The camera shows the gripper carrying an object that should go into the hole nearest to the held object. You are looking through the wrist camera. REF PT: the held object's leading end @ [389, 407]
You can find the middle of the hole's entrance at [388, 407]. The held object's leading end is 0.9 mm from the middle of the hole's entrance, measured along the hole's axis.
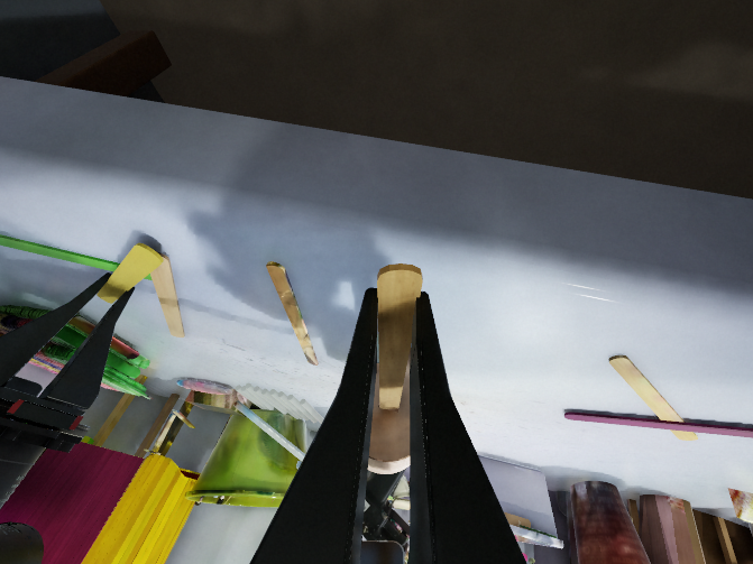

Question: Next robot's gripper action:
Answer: Tilt the object's rear end 2.6° farther from the camera, pivoting on its leading end. Twist it 15.3° clockwise, as seen from its rear end. Then push it straight in.
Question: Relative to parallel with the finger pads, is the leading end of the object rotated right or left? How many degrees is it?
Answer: Right, 0.1°
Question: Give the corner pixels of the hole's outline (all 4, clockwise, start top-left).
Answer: [379, 402], [399, 407], [397, 412], [378, 407]
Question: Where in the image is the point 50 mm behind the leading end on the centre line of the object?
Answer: [391, 382]
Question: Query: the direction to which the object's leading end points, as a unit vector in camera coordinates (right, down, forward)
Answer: [-0.04, 0.53, 0.84]
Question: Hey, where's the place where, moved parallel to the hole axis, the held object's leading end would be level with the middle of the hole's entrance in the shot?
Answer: [389, 407]
